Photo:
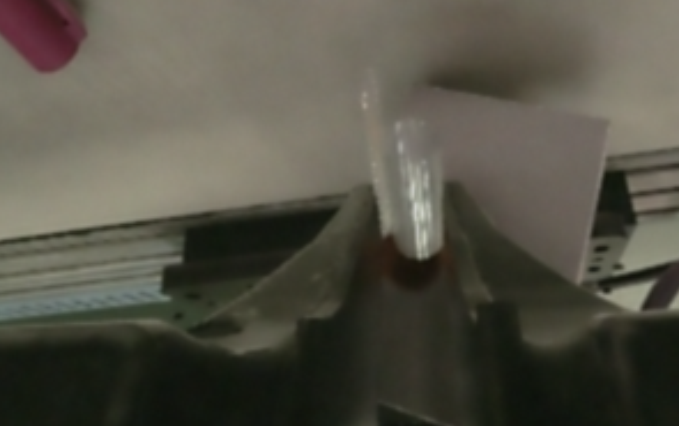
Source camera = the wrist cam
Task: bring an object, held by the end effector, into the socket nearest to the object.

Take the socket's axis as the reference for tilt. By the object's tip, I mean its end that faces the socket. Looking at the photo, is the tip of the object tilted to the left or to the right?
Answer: To the left.
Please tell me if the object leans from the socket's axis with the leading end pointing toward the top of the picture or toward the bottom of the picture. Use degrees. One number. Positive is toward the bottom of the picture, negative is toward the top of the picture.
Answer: 16
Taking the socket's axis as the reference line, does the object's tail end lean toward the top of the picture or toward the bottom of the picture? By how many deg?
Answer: Up, 16 degrees
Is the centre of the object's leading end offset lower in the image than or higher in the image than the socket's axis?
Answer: Higher
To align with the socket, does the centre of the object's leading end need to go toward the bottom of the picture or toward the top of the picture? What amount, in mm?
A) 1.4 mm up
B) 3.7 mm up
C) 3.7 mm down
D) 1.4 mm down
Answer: C
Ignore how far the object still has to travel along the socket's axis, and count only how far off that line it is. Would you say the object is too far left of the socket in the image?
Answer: No
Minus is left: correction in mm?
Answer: -3.5 mm
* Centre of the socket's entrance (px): [406, 259]
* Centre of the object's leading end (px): [413, 235]
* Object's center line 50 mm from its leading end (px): [398, 88]
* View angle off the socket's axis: 19 degrees
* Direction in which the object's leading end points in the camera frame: [0.05, 0.68, 0.73]
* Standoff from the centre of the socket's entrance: 8.0 mm
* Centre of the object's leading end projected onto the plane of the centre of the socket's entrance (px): [420, 243]
